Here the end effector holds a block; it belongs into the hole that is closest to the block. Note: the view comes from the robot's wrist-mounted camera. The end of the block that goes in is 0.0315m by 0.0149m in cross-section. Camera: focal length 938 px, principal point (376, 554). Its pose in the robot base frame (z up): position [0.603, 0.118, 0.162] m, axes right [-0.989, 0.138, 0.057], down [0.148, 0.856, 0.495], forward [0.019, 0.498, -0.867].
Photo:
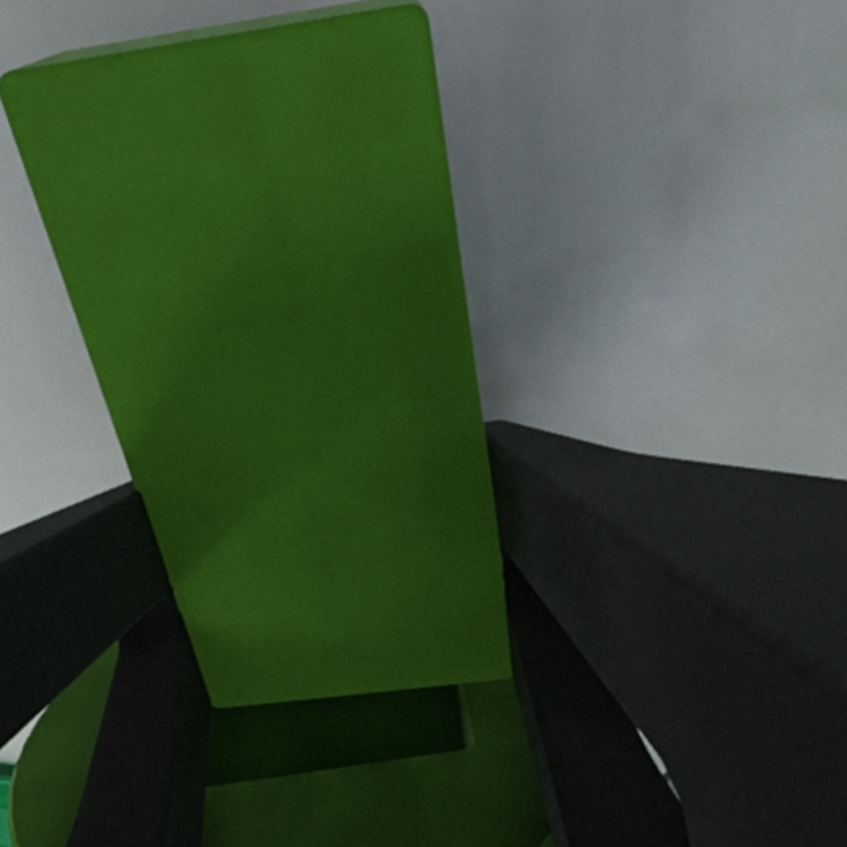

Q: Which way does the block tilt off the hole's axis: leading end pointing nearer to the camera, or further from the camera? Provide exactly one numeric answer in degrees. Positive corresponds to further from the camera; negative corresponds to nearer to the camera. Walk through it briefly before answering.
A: If it were straight, the block would be seen about 55° from end-on
It's seen about 51° from end-on
Its rear end leans 55 - 51 = 4° nearer to the camera, so its leading end points further from the camera
Final answer: 4
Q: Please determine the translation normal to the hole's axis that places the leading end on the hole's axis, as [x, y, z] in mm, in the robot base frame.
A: [8.4, 0.0, -2.5]
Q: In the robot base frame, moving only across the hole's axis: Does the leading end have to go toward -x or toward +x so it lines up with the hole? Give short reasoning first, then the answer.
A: Move to the right ≈ -8.1 mm, along [-0.99, 0.00, -0.11]
Move further from the camera ≈ 3.4 mm, along [0.11, 0.00, -0.99]
x: -8.1 × -0.99 + 3.4 × 0.11 = 8.4 mm
Final answer: +x
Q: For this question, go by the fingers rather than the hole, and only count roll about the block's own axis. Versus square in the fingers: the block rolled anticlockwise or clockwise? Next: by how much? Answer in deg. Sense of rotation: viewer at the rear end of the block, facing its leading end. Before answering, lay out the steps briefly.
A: Across its leading end, its midline runs from (219, 664) to (509, 633)
Square in the fingers, that would run from (219, 666) to (508, 631)
So it's rolled about 1° clockwise
Final answer: Clockwise, 1°
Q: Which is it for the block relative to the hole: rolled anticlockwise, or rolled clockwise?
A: Clockwise
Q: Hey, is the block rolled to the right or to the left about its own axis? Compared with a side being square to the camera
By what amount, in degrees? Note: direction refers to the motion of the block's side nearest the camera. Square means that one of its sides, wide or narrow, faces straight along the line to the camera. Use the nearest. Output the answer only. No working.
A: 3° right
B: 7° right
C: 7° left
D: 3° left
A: C
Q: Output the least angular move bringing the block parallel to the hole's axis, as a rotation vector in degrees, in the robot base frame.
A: [3, 0, 0]
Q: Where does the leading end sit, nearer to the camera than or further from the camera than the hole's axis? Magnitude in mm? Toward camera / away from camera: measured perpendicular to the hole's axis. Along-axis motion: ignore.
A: Nearer, 3.4 mm
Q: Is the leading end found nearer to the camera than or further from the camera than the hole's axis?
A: Nearer
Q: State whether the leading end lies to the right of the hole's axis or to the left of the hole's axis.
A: Right
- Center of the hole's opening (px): (299, 710)
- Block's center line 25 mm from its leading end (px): (324, 437)
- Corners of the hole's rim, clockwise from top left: (151, 678), (451, 634), (476, 748), (120, 799)
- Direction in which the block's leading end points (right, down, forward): [0.13, 0.83, 0.55]
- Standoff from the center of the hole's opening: 8.8 mm
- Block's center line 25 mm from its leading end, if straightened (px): (323, 430)
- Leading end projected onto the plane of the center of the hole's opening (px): (374, 713)
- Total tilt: 3°
